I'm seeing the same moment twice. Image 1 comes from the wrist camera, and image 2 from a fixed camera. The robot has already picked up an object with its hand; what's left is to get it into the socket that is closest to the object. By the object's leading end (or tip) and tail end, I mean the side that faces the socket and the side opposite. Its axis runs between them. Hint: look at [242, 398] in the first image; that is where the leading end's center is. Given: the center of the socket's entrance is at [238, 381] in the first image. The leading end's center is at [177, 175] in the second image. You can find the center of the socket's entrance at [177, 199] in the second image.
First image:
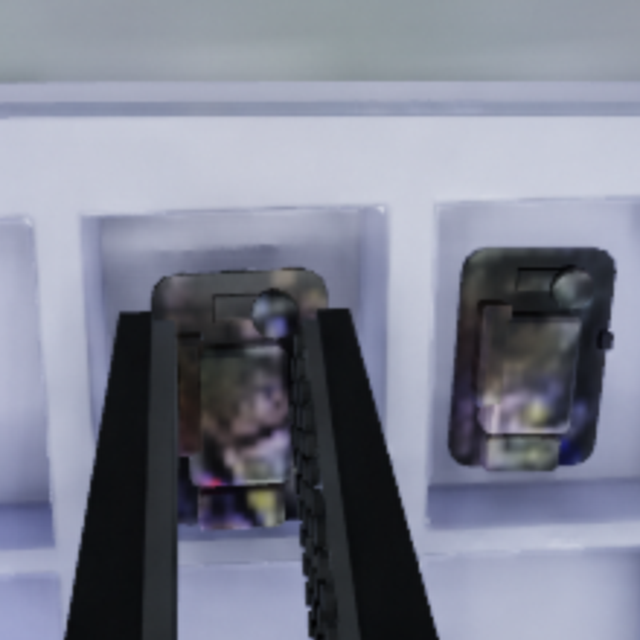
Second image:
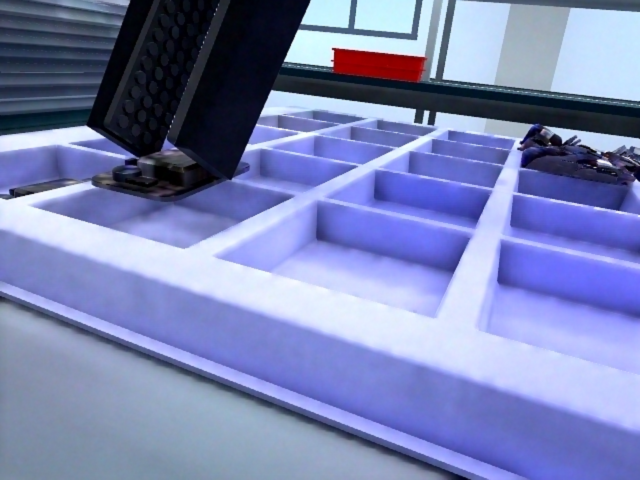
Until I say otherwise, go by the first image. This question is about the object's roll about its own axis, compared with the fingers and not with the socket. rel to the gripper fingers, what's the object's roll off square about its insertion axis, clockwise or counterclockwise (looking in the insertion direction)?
counterclockwise

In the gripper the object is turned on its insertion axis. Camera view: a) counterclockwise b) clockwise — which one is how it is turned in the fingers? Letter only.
a

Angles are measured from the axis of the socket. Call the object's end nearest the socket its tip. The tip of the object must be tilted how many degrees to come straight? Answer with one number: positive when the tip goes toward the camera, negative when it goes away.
+3°

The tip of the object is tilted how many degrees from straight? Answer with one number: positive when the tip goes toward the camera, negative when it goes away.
-3°

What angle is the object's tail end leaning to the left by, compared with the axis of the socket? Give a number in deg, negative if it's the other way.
-1

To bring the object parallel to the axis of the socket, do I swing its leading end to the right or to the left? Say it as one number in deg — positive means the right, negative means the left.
1
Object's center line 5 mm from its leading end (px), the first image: [244, 408]
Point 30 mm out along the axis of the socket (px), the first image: [255, 460]
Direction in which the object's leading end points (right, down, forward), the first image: [-0.04, -0.20, 0.98]
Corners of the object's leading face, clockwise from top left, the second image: [83, 183], [182, 154], [255, 168], [170, 204]
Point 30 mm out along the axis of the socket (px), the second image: [177, 87]
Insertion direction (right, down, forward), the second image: [-0.10, 0.93, 0.34]
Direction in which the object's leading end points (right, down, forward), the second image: [-0.08, 0.92, 0.39]
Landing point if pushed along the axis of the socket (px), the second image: [177, 199]
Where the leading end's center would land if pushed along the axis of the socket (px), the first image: [239, 382]

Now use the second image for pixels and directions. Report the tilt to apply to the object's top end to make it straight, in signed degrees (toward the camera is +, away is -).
-2°
